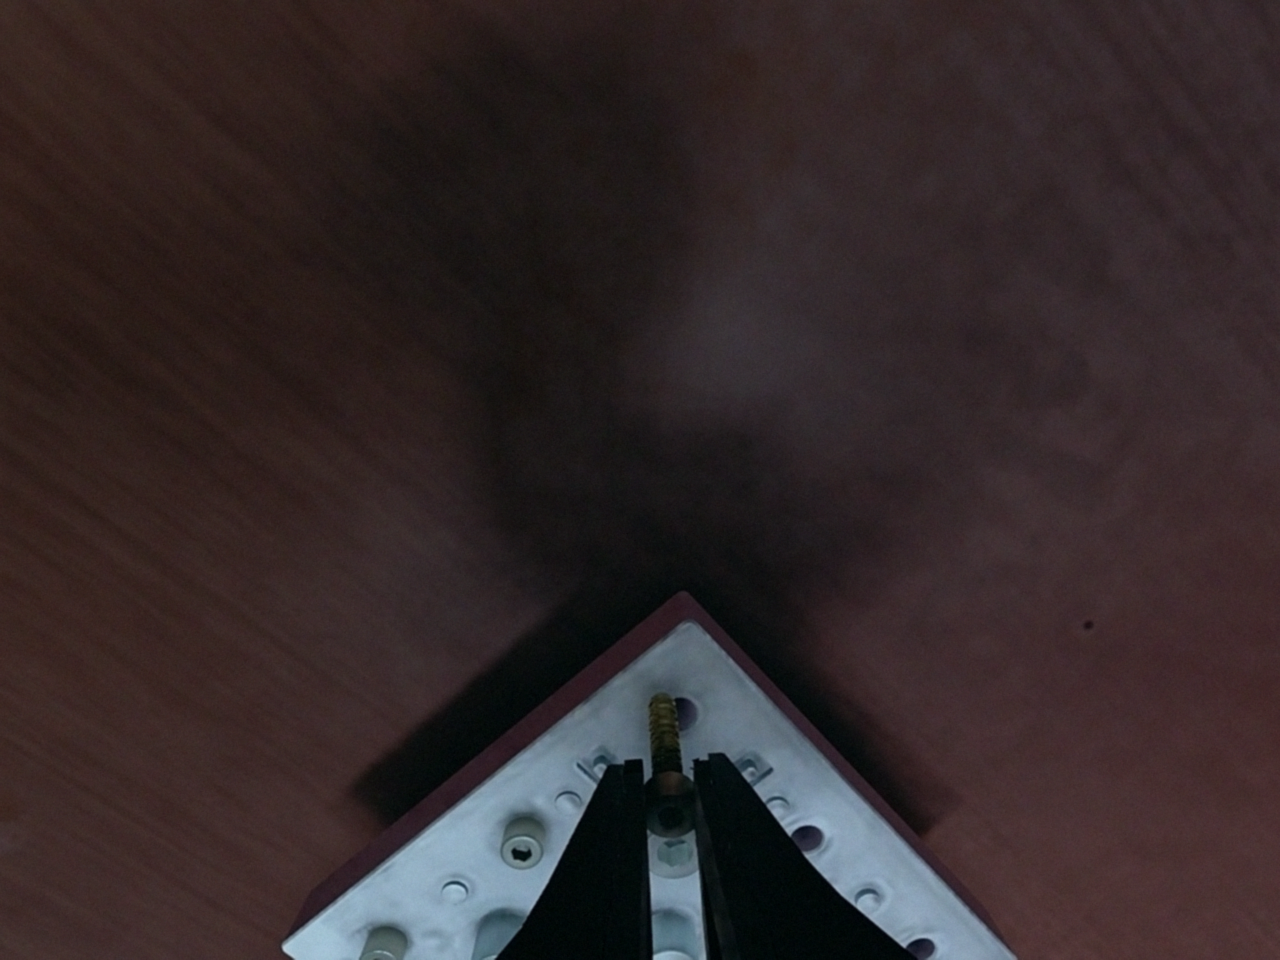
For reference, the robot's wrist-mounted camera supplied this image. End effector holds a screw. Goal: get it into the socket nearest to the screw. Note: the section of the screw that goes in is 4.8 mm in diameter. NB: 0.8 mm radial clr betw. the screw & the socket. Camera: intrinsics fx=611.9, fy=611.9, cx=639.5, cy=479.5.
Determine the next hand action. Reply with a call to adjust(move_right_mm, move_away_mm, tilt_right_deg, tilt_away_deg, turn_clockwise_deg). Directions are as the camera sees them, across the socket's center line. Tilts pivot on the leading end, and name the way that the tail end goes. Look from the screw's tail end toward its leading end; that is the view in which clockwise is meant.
adjust(2.9, 4.8, 1, -4, 0)
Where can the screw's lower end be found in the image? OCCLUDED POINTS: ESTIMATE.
(661, 700)
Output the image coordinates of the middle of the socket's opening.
(679, 714)
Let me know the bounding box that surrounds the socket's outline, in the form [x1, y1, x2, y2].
[661, 698, 696, 729]
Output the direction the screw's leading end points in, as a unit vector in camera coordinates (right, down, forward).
[-0.02, -0.33, 0.94]
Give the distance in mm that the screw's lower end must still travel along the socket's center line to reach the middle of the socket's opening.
2 mm
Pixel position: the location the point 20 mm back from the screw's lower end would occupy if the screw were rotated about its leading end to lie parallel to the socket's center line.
(670, 783)
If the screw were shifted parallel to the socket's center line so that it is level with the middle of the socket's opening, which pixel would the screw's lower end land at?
(660, 693)
